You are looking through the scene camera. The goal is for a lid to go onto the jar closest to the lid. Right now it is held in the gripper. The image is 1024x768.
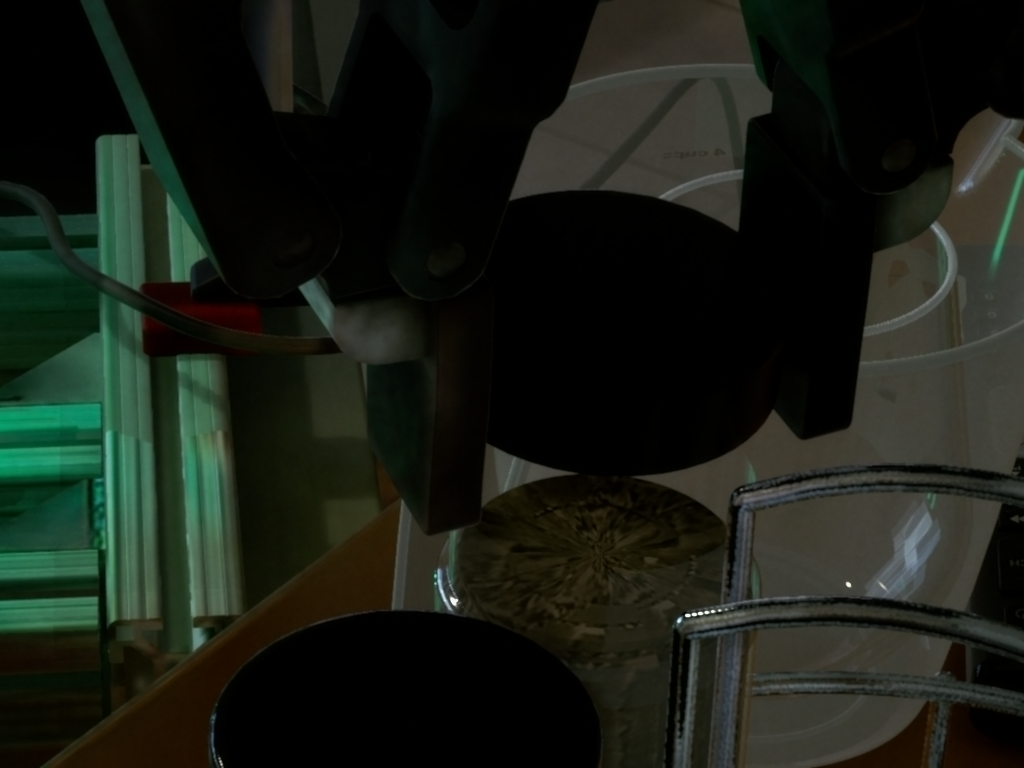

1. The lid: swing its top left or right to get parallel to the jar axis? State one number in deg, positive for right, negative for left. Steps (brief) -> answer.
Lower end at (600, 366)
10 mm back along its center line: (607, 301)
If it were straight, that would be at (603, 298)
The difference has a component of 3.9 px right
At about 8.05 px/mm, that's 3.9 / 8.05 = 0.5 mm
Its top leans asin(0.5 / 10) = 3° that way, so its lower end points left
Answer: -3

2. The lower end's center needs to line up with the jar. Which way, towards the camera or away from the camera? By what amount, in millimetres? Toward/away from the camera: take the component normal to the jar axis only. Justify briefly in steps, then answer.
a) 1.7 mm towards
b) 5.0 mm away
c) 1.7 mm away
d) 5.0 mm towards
Lower end at (600, 366), jar at (599, 554)
Gap along the axis ≈ 28.2 mm
Pushed straight on, it lands at (590, 546)
Its miss has a component of 7.5 px away from the camera
Scale that way ≈ 4.54 px/mm
Offset = 7.5 / 4.54 = 1.7 mm
Answer: a

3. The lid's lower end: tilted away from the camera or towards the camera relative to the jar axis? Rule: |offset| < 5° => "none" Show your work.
If it were straight, the lid would be seen about 57° from end-on
It's seen about 54° from end-on
Its top leans 57 - 54 = 3° towards the camera, so its lower end points away from the camera
Answer: none

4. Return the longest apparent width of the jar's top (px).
284 px

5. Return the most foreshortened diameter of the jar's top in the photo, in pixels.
169 px

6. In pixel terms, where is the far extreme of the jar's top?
(603, 473)

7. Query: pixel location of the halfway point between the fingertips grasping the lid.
(613, 449)

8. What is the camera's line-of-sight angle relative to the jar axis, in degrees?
54°

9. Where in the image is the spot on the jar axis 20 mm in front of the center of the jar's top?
(606, 428)

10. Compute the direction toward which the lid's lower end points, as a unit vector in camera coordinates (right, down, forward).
[-0.08, 0.80, 0.60]
